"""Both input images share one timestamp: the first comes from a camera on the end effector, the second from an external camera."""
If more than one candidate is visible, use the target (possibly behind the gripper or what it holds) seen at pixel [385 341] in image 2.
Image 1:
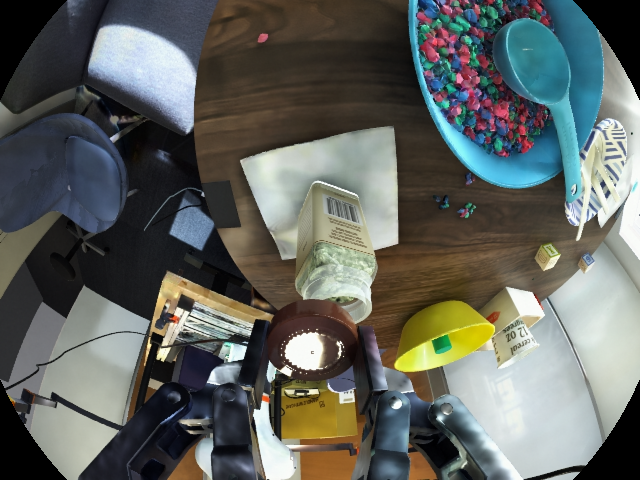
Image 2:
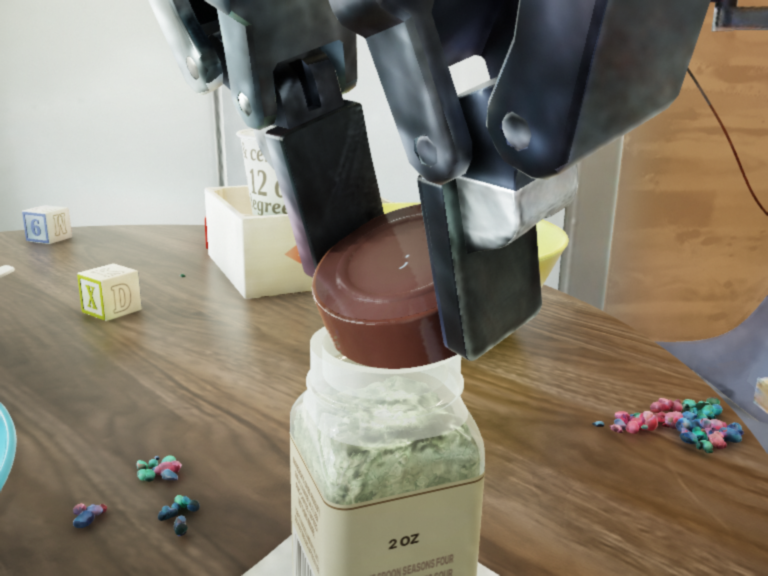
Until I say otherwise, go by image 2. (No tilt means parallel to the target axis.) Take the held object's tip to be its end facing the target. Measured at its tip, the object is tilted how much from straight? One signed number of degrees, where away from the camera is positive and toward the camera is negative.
+18°
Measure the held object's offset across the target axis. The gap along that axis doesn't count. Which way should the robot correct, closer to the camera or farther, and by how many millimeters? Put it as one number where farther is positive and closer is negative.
+12.7 mm
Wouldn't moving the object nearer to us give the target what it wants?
No
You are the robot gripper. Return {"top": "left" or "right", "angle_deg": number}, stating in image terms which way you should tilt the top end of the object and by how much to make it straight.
{"top": "right", "angle_deg": 17}
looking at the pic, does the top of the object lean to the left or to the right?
left
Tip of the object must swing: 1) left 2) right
1
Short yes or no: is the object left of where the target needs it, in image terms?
No
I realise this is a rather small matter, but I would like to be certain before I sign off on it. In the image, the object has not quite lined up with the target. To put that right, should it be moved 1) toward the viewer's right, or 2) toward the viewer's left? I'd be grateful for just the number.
2
